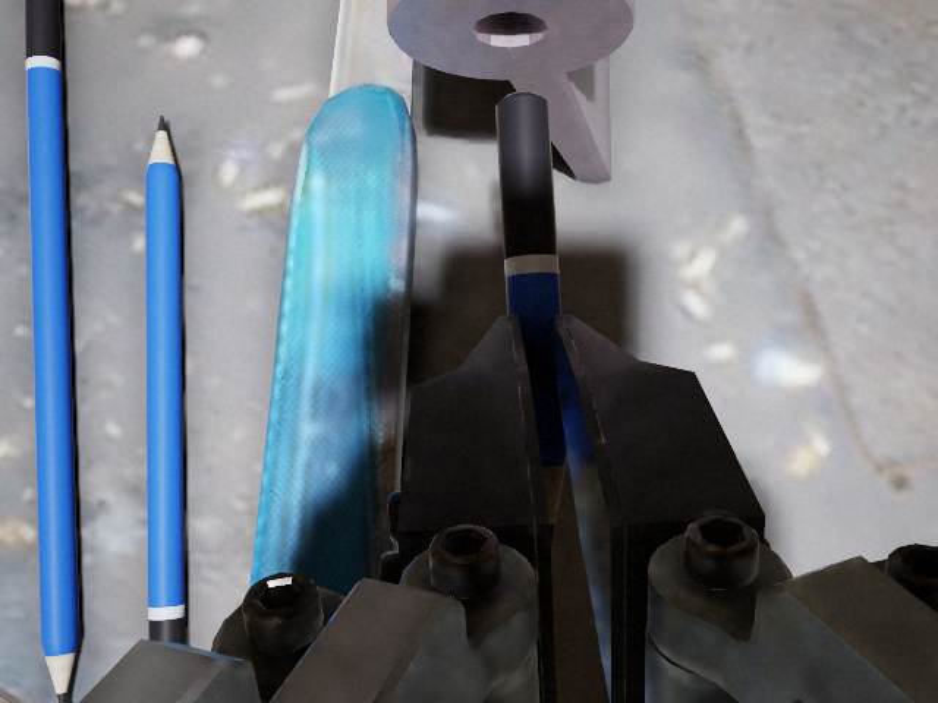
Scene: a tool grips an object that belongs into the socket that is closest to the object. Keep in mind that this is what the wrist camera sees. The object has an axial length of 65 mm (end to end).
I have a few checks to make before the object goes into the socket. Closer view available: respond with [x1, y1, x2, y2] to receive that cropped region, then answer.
[320, 0, 760, 440]
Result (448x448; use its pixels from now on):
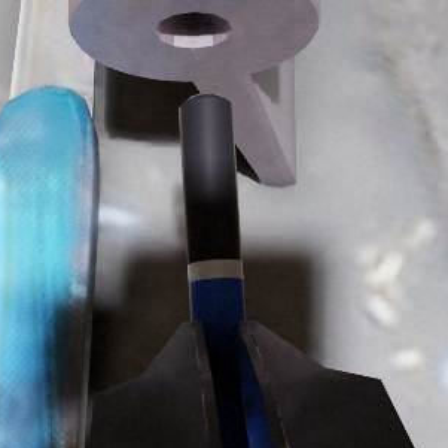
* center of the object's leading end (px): (204, 96)
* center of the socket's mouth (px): (193, 30)
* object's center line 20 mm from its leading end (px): (213, 238)
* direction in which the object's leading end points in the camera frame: [-0.06, -1.00, 0.05]
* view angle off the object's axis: 72°
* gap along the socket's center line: 10 mm
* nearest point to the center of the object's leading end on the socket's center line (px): (194, 101)
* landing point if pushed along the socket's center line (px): (204, 25)

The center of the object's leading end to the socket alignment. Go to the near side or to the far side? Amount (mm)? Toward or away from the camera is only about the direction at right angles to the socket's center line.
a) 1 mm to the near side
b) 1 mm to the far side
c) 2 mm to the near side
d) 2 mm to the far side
d

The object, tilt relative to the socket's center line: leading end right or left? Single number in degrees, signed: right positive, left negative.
-3

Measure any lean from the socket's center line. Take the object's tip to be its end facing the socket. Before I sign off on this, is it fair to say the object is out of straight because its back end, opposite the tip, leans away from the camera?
Yes

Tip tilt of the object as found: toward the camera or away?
As found, the tip is tilted 4° toward the camera.
